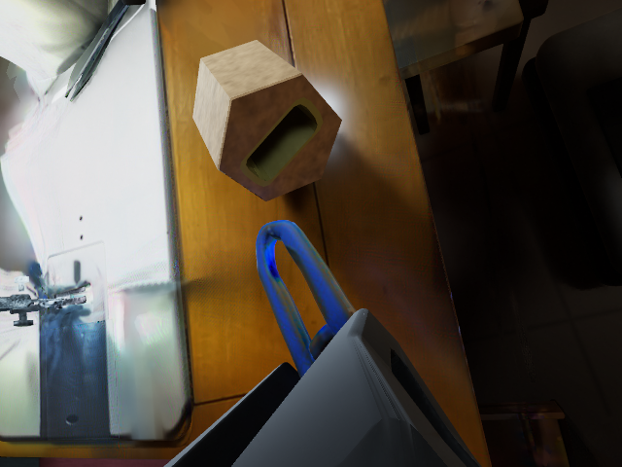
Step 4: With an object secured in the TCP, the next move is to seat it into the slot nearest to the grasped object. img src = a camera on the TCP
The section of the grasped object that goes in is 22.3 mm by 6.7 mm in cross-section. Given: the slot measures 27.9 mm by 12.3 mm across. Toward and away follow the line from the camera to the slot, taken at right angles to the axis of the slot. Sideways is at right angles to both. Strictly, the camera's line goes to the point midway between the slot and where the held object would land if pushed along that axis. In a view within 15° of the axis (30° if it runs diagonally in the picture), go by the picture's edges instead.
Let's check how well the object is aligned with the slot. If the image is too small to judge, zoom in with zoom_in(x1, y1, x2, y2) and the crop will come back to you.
zoom_in(90, 30, 470, 410)
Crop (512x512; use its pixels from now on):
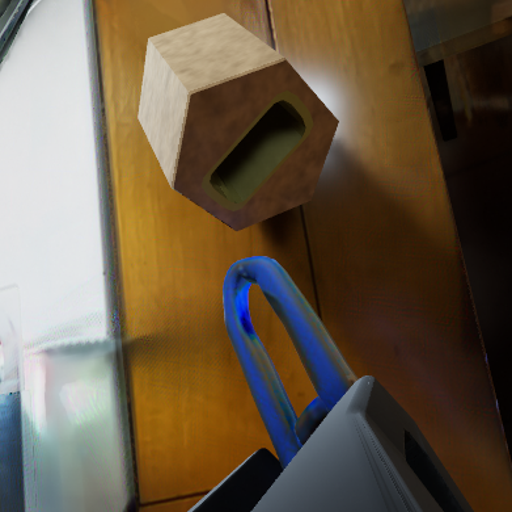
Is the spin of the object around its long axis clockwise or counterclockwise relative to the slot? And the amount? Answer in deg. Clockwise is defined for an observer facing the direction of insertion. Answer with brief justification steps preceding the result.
Across its leading end, its midline runs from (229, 275) to (250, 256)
Matched to the slot, that would run from (228, 275) to (250, 256)
So it's rolled about 0°
So: 0 deg
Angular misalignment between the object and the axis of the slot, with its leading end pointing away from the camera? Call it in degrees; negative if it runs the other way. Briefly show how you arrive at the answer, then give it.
Leading end at (239, 265)
30 mm back along its center line: (288, 362)
If it were straight, that would be at (284, 347)
The difference has a component of 17.4 px away from the camera
At about 2.72 px/mm, that's 17.4 / 2.72 = 6.4 mm
Its tail end leans asin(6.4 / 30) = 12° that way, so its leading end points towards the camera
So: -12
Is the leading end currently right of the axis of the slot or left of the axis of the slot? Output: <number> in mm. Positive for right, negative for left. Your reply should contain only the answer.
-19.7
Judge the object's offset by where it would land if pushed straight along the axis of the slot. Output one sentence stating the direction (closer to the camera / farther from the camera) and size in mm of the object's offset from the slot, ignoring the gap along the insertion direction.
The object is 18.0 mm farther from the camera.
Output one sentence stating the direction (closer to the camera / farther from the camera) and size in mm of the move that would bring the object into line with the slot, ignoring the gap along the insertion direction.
Move it 18.0 mm closer to the camera.
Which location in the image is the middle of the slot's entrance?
(258, 154)
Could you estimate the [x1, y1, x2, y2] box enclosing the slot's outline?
[211, 100, 304, 203]
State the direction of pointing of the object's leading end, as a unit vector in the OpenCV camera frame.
[-0.43, -0.74, 0.52]
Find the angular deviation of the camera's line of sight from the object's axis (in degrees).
55 deg
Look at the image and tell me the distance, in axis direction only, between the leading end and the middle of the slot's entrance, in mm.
10.1 mm
